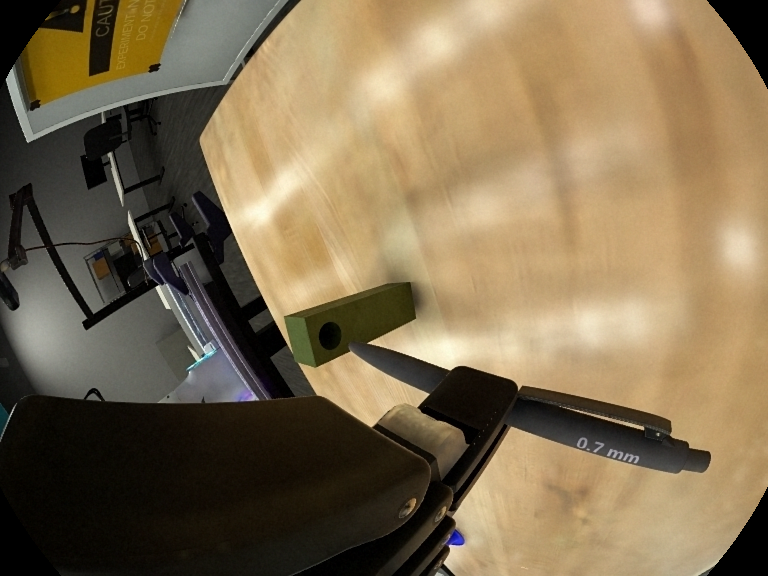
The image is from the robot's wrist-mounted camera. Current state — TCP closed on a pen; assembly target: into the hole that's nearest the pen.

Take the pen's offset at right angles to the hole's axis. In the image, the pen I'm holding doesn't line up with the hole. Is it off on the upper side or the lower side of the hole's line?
lower

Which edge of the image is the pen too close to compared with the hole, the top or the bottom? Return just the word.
bottom

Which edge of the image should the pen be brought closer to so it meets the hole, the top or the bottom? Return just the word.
top

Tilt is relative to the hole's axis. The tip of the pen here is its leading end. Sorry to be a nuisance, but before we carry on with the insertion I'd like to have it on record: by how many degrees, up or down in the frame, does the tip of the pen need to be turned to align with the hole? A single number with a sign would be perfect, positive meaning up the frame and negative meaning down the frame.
-11°

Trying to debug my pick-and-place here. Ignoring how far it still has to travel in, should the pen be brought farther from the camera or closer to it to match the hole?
Closer

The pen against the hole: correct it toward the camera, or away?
toward the camera
